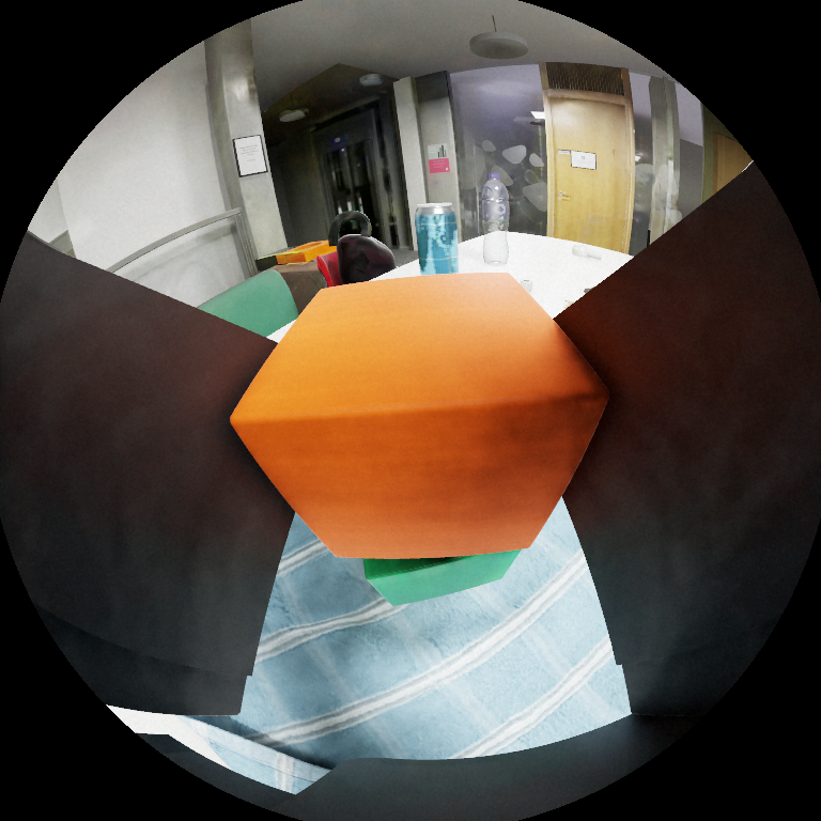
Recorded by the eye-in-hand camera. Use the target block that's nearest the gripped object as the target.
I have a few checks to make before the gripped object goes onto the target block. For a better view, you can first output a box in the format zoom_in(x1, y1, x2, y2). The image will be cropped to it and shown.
zoom_in(230, 210, 710, 690)
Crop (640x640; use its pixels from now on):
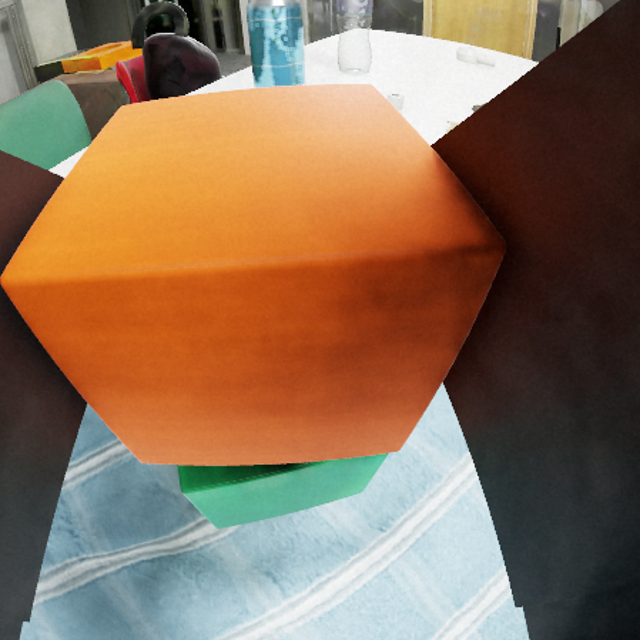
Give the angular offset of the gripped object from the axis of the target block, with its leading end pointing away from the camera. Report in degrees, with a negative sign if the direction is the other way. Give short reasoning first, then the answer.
If it were straight, the gripped object would be seen about 35° from end-on
It's seen about 34° from end-on
Its top leans 35 - 34 = 1° nearer to the camera, so its leading end points further from the camera
Final answer: +1
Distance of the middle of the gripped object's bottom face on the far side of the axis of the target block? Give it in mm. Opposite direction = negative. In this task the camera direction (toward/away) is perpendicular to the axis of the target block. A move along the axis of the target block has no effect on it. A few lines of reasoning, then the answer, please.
Leading end at (266, 356), target block at (267, 375)
Gap along the axis ≈ 11.1 mm
Pushed straight on, it lands at (268, 382)
Its miss has a component of 7.1 px nearer to the camera
Scale that way ≈ 3.47 px/mm
Offset = 7.1 / 3.47 = 2.0 mm
Final answer: -2.0
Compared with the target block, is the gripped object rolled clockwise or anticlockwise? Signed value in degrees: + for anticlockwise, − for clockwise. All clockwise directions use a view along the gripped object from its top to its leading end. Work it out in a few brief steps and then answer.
Across its leading end, its midline runs from (156, 360) to (378, 347)
Matched to the target block, that would run from (155, 380) to (371, 330)
So it's rolled about 12° clockwise
Final answer: -12
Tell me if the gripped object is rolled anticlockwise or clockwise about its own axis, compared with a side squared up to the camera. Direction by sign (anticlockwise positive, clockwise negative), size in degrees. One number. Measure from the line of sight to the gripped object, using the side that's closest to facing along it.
-3
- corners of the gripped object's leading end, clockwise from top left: (170, 283), (357, 271), (401, 452), (139, 464)
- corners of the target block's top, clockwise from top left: (161, 321), (329, 284), (402, 435), (178, 493)
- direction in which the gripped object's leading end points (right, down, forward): [0.10, 0.73, 0.67]
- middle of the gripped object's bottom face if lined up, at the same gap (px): (265, 349)
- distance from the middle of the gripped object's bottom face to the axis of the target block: 2.1 mm
